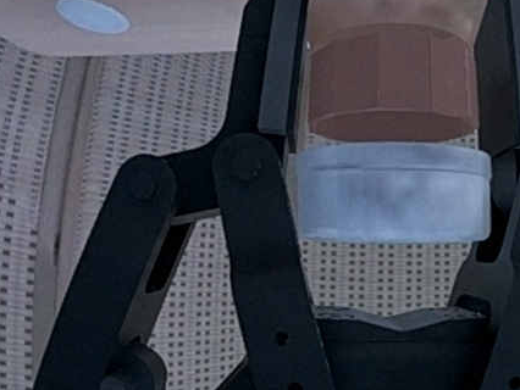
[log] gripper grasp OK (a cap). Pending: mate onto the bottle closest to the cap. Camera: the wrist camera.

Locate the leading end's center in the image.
(393, 160)

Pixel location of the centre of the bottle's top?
(392, 131)

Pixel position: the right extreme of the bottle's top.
(477, 131)

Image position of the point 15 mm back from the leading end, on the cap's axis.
(392, 230)

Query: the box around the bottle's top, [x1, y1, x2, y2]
[306, 109, 477, 147]

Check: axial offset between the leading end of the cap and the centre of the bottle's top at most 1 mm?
no

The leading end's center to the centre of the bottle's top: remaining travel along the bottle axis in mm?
5.2 mm

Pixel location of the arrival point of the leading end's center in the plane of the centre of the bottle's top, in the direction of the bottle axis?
(393, 137)

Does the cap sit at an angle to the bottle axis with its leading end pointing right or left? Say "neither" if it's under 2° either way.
neither

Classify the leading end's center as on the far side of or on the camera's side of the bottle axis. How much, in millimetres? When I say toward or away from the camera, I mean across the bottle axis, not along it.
far side, 5.7 mm
